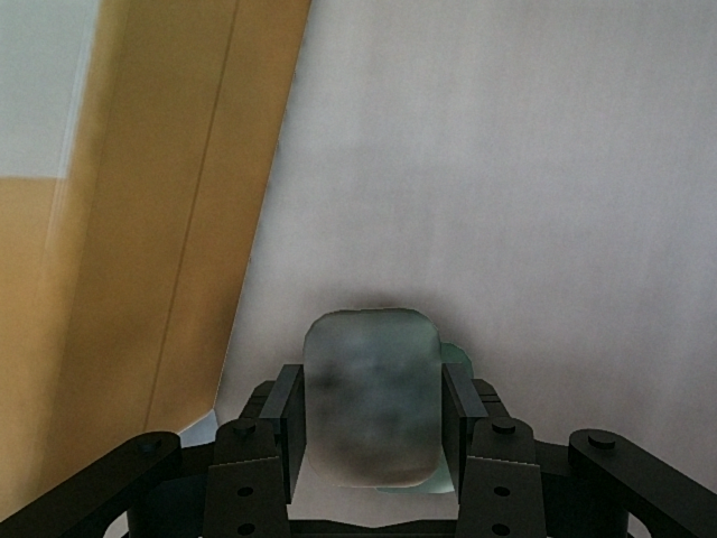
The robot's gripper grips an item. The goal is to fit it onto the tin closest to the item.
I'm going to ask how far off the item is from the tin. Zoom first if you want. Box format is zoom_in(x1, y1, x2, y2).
zoom_in(180, 118, 600, 538)
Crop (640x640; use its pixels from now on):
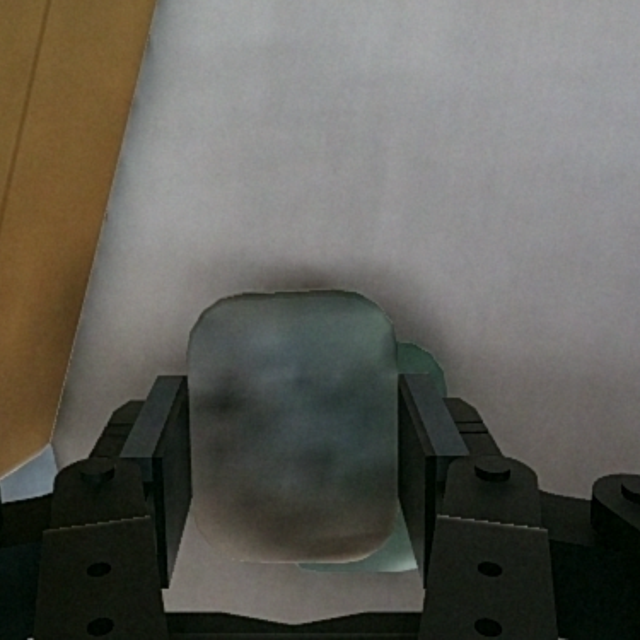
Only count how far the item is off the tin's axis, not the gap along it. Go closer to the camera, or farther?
Farther.
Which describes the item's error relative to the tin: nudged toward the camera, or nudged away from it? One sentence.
It's nudged toward the camera.
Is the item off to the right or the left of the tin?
It's off to the left.
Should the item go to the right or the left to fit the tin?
It should go to the right.
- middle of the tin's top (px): x=359, y=461
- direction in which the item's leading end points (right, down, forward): [0.03, -0.14, 0.99]
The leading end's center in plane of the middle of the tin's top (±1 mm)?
no
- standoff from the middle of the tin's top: 20.6 mm
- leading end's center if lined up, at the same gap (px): x=370, y=507
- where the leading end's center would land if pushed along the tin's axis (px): x=291, y=387
